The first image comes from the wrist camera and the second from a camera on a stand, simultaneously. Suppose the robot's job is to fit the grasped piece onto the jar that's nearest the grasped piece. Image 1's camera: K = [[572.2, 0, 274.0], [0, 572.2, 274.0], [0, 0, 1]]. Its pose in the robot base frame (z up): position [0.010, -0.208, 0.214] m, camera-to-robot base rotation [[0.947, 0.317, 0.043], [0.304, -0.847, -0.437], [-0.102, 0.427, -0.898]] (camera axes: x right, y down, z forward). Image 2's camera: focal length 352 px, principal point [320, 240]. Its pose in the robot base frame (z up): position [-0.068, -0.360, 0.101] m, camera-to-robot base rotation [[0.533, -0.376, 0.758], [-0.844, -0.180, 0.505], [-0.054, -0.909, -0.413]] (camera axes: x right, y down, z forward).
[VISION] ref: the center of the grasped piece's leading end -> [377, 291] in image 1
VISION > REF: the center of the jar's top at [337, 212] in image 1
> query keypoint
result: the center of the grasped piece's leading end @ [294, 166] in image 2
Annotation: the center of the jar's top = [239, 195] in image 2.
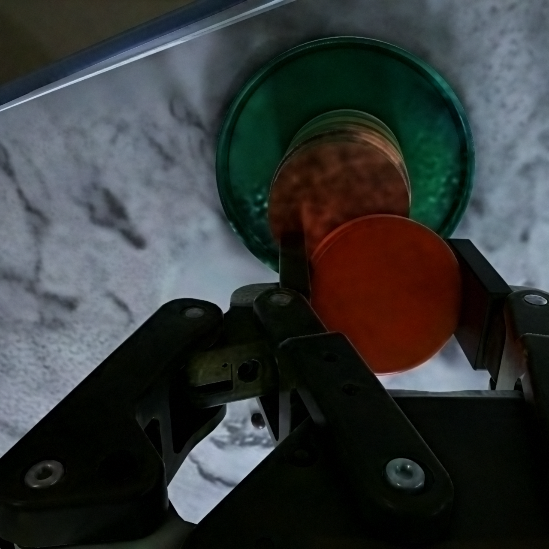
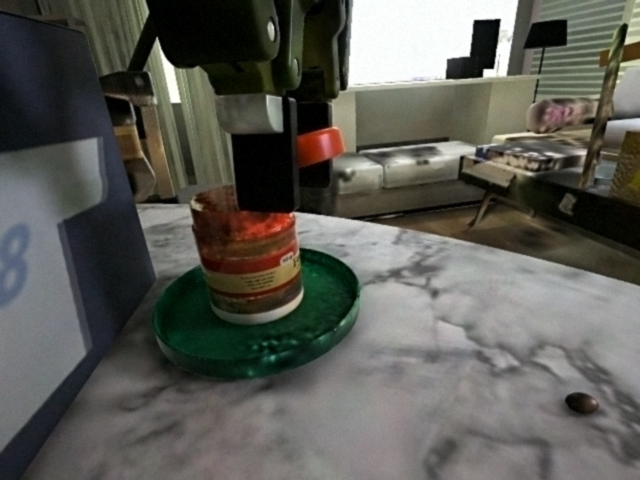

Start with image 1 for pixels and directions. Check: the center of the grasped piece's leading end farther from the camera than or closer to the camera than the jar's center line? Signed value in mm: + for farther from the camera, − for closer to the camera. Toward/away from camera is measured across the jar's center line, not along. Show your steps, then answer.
Image 1: leading end at [377, 291], jar at [337, 212]
Image 2: leading end at [294, 166], jar at [239, 195]
Let g be the gap along the axis, d the offset away from image 1's camera, and s the offset to the right in image 1
s ≈ 9.6 mm
In image 1 it looks 21.9 mm out along the axis: 0.33 g + 0.94 d - 0.08 s = 21.9
In image 2 it looks 8.8 mm out along the axis: 0.96 g - 0.1 d + 0.26 s = 8.8
Solving: g = 8.8 mm, d = 21.0 mm
=> 21.0
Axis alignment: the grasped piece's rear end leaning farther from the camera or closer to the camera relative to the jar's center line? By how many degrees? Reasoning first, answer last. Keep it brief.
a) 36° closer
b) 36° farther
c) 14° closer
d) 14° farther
Leading end at [377, 291]
10 mm back along its center line: [384, 299]
If it were straight, that would be at [380, 308]
The difference has a component of 7.9 px closer to the camera
At about 3.35 px/mm, that's 7.9 / 3.35 = 2.4 mm
Its rear end leans asin(2.4 / 10) = 14° that way, so its leading end points farther from the camera
=> c
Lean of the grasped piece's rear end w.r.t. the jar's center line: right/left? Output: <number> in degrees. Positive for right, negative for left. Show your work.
Leading end at [377, 291]
10 mm back along its center line: [384, 299]
If it were straight, that would be at [380, 308]
The difference has a component of 4.8 px right
At about 3.86 px/mm, that's 4.8 / 3.86 = 1.2 mm
Its rear end leans asin(1.2 / 10) = 7° that way, so its leading end points left
=> 7
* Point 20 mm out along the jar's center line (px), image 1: [337, 239]
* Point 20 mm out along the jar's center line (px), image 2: [231, 144]
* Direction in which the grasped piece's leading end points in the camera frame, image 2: [0.27, 0.93, 0.26]
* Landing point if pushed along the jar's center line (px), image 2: [295, 187]
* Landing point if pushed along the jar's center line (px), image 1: [376, 277]
